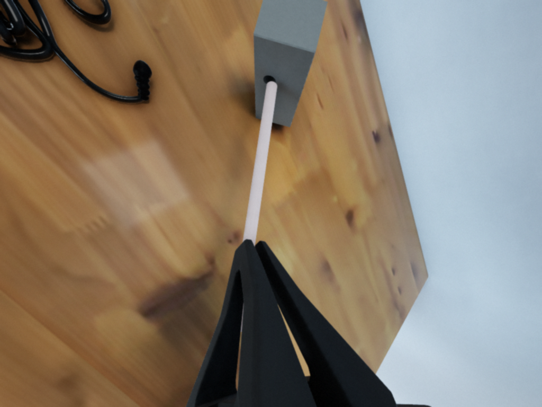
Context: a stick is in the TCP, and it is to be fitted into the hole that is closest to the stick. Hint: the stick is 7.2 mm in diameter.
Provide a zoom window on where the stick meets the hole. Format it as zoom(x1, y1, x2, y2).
zoom(230, 40, 330, 140)
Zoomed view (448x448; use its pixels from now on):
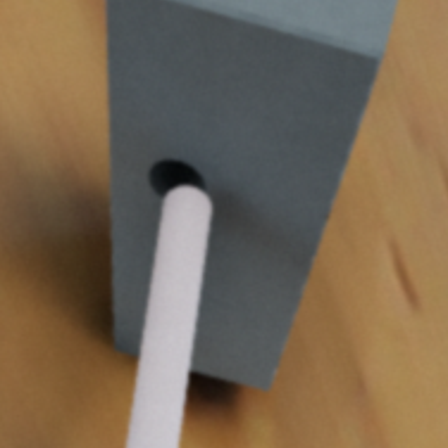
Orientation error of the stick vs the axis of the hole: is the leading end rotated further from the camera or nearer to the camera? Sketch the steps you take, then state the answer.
If it were straight, the stick would be seen about 53° from end-on
It's seen about 48° from end-on
Its tail end leans 53 - 48 = 5° nearer to the camera, so its leading end points further from the camera
=> Further
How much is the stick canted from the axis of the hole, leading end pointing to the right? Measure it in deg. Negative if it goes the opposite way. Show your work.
Leading end at (188, 203)
30 mm back along its center line: (161, 383)
If it were straight, that would be at (139, 387)
The difference has a component of 19.8 px to the right
At about 7.01 px/mm, that's 19.8 / 7.01 = 2.8 mm
Its tail end leans asin(2.8 / 30) = 5° that way, so its leading end points to the left
=> -5
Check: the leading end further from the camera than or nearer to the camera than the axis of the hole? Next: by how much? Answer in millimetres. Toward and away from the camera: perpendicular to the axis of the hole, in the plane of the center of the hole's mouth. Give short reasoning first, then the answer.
Leading end at (188, 203), hole at (177, 183)
Gap along the axis ≈ 3.6 mm
Pushed straight in, it lands at (193, 181)
Its miss has a component of 7.4 px nearer to the camera
Scale that way ≈ 4.78 px/mm
Offset = 7.4 / 4.78 = 1.5 mm
=> 1.5 mm nearer
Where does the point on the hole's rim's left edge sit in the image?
(148, 172)
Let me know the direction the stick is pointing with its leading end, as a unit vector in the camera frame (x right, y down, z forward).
[0.13, -0.98, 0.18]
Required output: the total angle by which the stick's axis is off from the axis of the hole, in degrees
7
